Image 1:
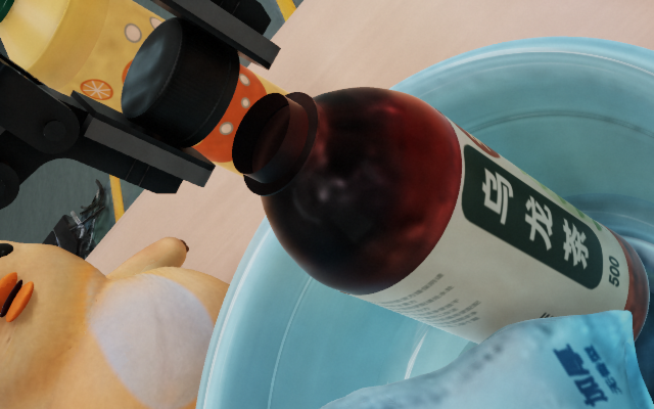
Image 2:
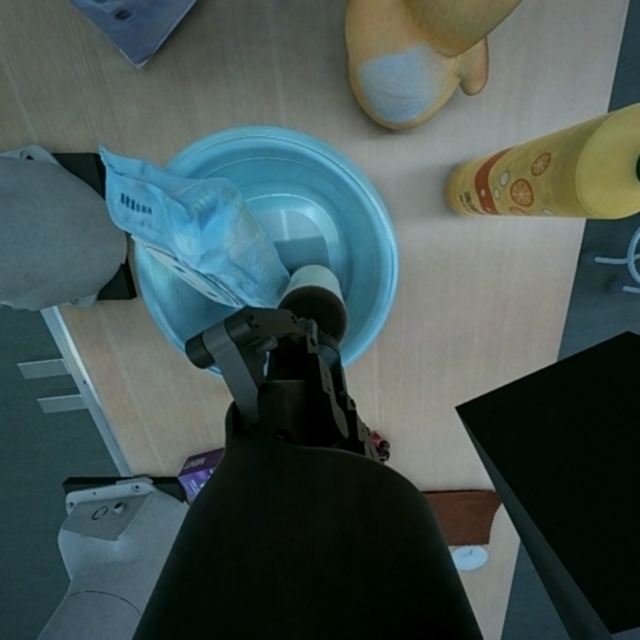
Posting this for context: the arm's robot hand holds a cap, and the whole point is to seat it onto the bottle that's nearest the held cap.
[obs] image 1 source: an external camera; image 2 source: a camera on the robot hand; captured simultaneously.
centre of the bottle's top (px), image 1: (278, 142)
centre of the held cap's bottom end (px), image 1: (204, 96)
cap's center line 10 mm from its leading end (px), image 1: (174, 79)
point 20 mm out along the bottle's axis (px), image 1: (222, 113)
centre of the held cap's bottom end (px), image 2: (317, 352)
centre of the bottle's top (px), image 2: (309, 340)
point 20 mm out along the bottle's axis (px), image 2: (308, 352)
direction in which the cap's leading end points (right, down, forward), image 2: [-0.02, -0.35, 0.94]
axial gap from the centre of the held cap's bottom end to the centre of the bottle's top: 23.8 mm
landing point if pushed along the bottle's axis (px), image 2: (318, 338)
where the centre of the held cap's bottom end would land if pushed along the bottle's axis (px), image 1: (270, 131)
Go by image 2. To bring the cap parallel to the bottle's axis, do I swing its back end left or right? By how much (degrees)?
2° left
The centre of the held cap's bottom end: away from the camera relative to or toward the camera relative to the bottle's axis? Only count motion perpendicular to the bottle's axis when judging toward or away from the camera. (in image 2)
toward
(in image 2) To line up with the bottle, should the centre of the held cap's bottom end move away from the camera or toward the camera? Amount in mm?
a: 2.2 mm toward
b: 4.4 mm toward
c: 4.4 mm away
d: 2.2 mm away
d
